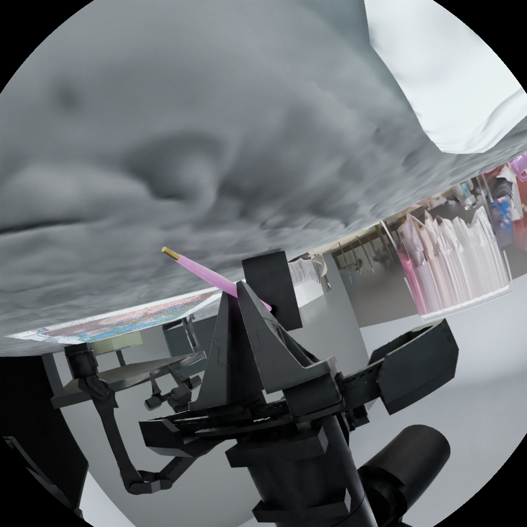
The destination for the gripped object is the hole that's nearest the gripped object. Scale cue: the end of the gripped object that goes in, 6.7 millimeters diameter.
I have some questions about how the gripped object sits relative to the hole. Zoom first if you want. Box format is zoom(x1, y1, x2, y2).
zoom(210, 250, 310, 350)
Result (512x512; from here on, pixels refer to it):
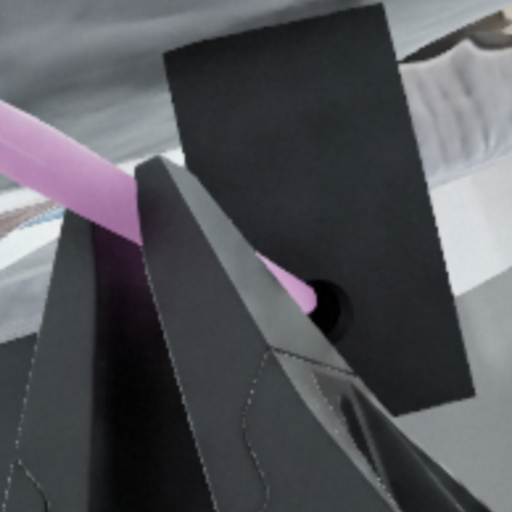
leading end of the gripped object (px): (303, 300)
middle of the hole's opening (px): (319, 313)
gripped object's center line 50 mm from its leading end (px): (162, 226)
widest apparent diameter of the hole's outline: 69 px
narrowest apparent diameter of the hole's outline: 68 px
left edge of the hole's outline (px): (284, 314)

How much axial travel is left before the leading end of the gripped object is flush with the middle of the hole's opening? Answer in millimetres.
Can't tell exactly when looking along the axis: about 0 to 11 mm. A look from the side would help.
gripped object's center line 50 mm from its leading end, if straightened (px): (320, 308)
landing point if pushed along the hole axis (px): (303, 300)

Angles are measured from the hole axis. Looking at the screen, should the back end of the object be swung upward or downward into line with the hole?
downward

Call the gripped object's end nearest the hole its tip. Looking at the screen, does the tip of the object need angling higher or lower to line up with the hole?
Higher

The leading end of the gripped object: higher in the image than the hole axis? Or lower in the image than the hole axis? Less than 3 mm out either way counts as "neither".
neither

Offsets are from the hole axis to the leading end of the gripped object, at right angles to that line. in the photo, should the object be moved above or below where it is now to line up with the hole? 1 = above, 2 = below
2

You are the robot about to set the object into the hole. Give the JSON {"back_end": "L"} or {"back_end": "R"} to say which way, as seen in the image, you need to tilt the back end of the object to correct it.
{"back_end": "R"}

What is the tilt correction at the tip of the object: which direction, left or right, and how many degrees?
Left, 24°
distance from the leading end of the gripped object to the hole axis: 4 mm
